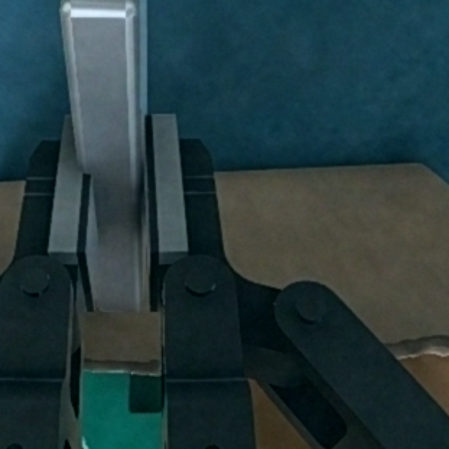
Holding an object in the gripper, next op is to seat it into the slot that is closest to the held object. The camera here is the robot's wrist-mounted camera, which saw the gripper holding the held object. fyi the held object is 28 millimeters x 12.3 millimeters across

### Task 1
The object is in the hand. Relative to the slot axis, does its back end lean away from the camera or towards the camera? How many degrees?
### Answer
0°

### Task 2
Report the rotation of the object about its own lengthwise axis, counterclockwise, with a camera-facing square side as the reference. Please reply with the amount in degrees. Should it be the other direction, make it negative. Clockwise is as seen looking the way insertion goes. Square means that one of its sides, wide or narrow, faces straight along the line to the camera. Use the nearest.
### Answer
-7

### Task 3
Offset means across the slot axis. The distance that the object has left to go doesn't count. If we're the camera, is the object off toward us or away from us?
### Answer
toward us

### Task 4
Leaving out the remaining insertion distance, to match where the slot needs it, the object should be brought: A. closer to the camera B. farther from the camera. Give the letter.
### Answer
B

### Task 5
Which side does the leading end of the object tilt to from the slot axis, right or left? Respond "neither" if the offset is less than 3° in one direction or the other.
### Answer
neither

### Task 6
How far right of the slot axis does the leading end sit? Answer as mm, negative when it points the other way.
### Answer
-5.2
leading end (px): (123, 270)
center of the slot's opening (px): (145, 378)
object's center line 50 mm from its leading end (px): (115, 144)
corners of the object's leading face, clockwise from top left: (105, 229), (147, 231), (142, 315), (97, 313)
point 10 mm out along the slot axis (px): (145, 369)
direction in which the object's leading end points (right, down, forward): [0.01, 0.66, 0.75]
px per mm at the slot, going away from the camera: 2.3
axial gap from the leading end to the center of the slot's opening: 86.4 mm
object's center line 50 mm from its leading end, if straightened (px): (113, 145)
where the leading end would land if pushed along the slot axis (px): (132, 384)
